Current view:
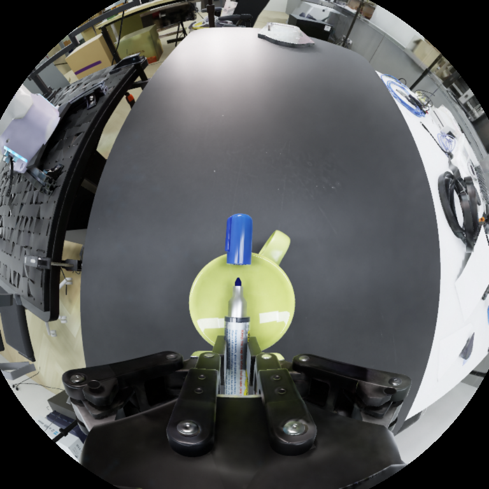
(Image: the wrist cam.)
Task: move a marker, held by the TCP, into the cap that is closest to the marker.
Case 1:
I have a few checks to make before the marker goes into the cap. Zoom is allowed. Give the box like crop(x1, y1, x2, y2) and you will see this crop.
crop(200, 250, 300, 350)
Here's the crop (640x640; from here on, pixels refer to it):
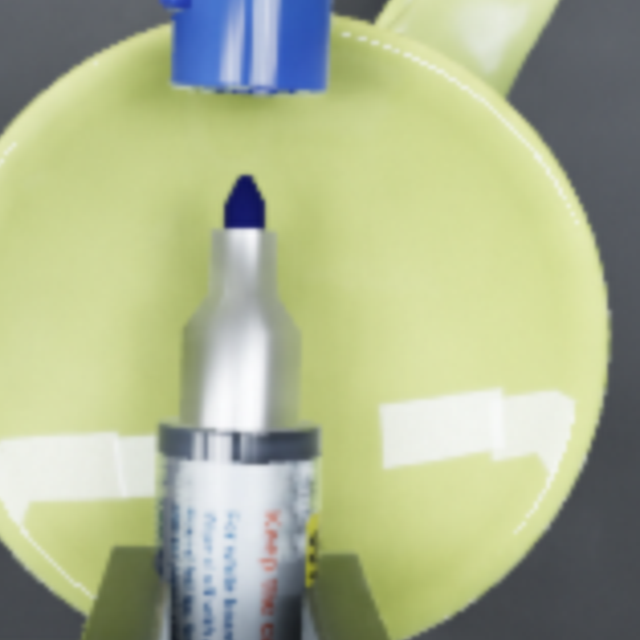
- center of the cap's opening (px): (248, 91)
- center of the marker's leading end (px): (246, 173)
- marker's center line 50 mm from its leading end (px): (235, 620)
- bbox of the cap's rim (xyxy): [190, 87, 307, 95]
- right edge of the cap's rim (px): (308, 93)
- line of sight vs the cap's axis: 87.3°
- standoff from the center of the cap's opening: 9 mm
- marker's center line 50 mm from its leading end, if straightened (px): (228, 604)
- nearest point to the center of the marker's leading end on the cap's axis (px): (245, 173)
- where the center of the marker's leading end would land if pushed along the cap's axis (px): (249, 90)
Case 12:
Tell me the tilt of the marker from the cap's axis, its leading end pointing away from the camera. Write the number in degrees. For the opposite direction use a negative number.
6.4
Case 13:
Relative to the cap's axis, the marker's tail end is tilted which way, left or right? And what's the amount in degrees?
right, 0.9°
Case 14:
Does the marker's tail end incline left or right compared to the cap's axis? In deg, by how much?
right, 0.9°
